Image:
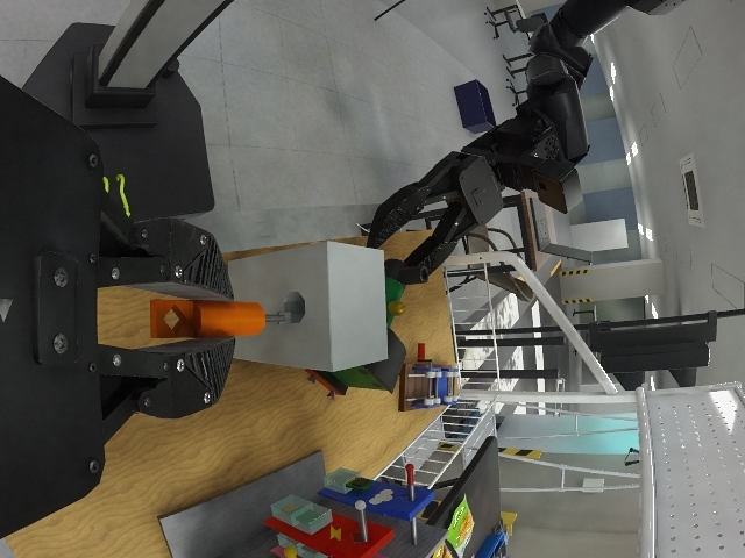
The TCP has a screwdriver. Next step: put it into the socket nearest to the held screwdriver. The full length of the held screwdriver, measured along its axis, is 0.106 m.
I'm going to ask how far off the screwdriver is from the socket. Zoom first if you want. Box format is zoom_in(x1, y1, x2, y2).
zoom_in(170, 250, 320, 400)
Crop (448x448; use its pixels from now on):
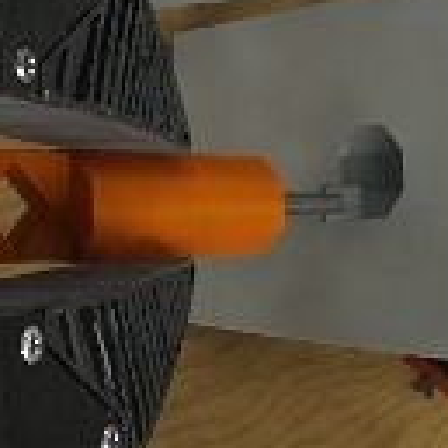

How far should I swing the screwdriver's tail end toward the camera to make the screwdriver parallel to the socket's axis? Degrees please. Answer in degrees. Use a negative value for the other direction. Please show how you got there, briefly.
Leading end at [360, 203]
50 mm back along its center line: [200, 205]
If it were straight, that would be at [171, 211]
The difference has a component of 25.5 px toward the camera
At about 2.72 px/mm, that's 25.5 / 2.72 = 9.4 mm
Its tail end leans asin(9.4 / 50) = 11° that way, so its leading end points away from the camera
Answer: -11

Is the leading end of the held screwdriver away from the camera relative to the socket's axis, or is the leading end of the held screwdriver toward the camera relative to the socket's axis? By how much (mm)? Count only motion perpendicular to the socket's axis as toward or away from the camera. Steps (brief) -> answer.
Leading end at [360, 203], socket at [371, 171]
Gap along the axis ≈ 1.7 mm
Pushed straight in, it lands at [365, 203]
Its miss has a component of 6.7 px away from the camera
Scale that way ≈ 2.94 px/mm
Offset = 6.7 / 2.94 = 2.3 mm
Answer: Away, 2.3 mm

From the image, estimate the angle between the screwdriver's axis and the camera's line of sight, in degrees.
38°

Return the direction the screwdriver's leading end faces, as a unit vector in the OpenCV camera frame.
[0.43, 0.07, 0.90]

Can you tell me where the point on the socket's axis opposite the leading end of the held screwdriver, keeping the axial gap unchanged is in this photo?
[365, 171]

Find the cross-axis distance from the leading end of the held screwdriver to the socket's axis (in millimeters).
7.4 mm
